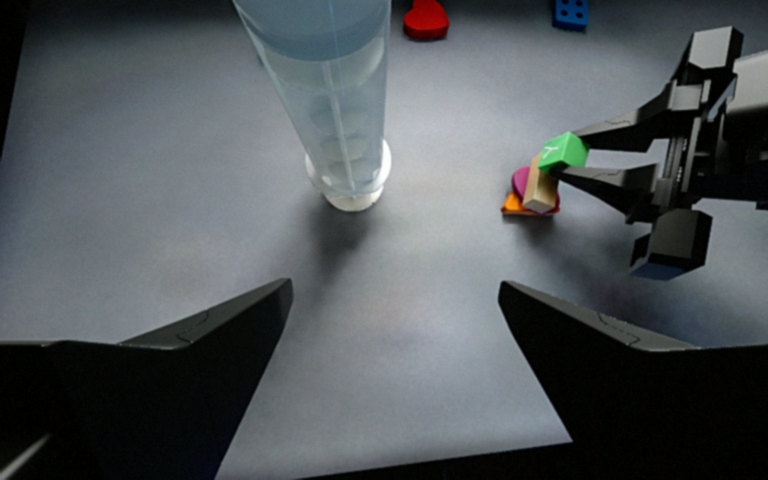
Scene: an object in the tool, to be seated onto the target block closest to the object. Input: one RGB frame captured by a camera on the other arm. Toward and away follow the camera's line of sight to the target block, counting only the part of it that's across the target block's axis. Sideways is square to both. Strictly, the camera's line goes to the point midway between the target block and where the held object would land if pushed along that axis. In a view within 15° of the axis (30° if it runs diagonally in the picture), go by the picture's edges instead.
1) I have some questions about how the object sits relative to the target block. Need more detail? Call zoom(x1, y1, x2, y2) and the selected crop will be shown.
zoom(490, 100, 630, 240)
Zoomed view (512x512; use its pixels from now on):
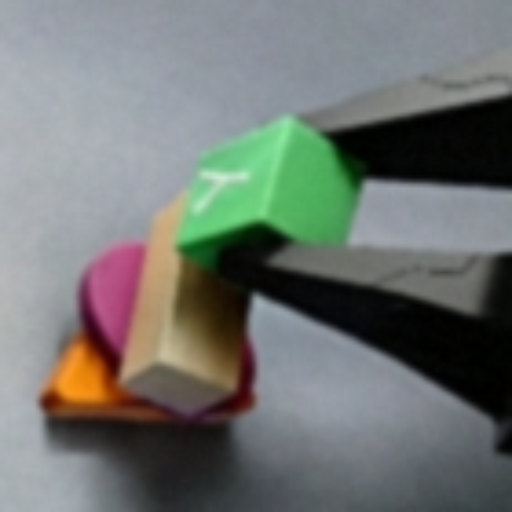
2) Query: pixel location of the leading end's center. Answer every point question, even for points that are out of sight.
[223, 225]
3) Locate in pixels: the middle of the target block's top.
[217, 284]
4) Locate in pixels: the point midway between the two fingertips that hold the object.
[231, 211]
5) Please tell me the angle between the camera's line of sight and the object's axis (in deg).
51°
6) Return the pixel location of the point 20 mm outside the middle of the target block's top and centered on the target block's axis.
[266, 251]
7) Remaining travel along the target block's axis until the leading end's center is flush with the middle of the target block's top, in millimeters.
9.0 mm
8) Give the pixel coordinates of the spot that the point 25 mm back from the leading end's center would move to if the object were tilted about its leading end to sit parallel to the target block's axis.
[288, 176]
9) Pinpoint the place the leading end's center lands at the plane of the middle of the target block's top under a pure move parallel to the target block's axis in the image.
[202, 240]
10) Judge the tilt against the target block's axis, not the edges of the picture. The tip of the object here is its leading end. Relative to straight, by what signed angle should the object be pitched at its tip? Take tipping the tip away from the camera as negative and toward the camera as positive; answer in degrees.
-7°
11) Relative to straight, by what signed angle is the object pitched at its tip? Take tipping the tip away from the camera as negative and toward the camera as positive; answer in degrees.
+7°
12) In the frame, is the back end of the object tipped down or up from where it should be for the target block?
down
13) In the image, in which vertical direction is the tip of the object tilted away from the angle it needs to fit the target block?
Up
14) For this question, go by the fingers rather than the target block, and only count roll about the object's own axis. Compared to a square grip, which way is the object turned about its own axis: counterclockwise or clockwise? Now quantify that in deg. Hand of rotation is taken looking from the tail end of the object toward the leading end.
clockwise, 2°
